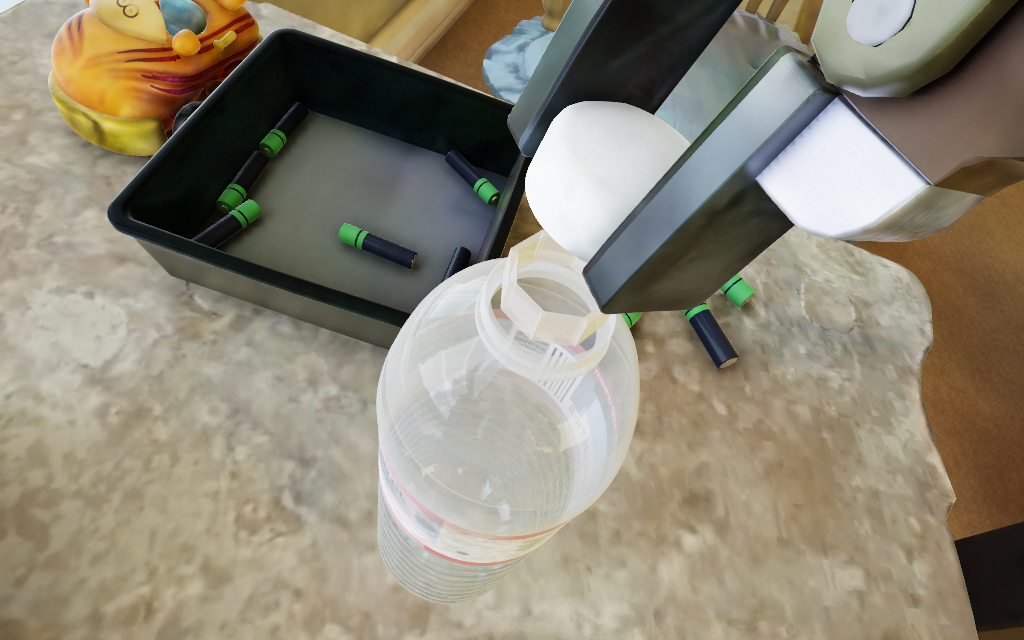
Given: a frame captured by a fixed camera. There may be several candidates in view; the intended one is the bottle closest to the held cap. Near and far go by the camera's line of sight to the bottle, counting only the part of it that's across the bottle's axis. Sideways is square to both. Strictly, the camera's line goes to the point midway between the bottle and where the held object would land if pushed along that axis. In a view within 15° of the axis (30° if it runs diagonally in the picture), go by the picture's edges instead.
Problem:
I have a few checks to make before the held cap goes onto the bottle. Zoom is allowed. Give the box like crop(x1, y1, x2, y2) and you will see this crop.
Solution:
crop(470, 100, 800, 430)
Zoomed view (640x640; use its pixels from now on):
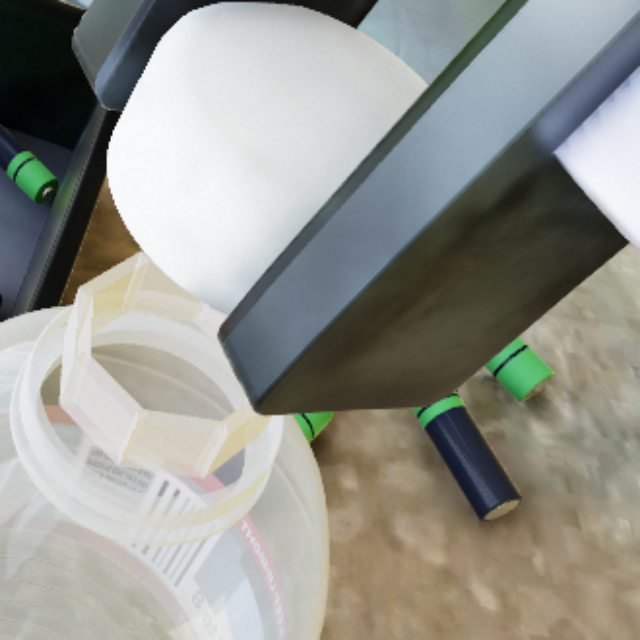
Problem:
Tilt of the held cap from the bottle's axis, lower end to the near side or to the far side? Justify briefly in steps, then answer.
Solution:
If it were straight, the held cap would be seen about 48° from end-on
It's seen about 53° from end-on
Its rear end leans 53 - 48 = 5° to the far side, so its lower end points to the near side
Answer: near side
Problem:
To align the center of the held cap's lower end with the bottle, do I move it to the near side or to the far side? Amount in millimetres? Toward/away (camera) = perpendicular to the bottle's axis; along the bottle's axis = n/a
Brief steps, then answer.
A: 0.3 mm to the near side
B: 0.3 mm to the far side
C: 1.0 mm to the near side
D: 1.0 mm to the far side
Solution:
Lower end at [261, 208], bottle at [181, 339]
Gap along the axis ≈ 17.6 mm
Pushed straight on, it lands at [199, 338]
Its miss has a component of 8.5 px to the far side
Scale that way ≈ 8.11 px/mm
Offset = 8.5 / 8.11 = 1.0 mm
Answer: C
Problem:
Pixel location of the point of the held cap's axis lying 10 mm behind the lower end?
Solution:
[321, 115]
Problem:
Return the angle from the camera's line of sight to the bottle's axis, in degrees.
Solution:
41°
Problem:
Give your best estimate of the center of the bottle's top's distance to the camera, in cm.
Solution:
10.7 cm
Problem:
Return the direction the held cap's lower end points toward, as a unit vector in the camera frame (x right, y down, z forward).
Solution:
[-0.32, 0.54, 0.78]
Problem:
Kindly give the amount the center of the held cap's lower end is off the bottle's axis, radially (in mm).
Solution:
1.8 mm
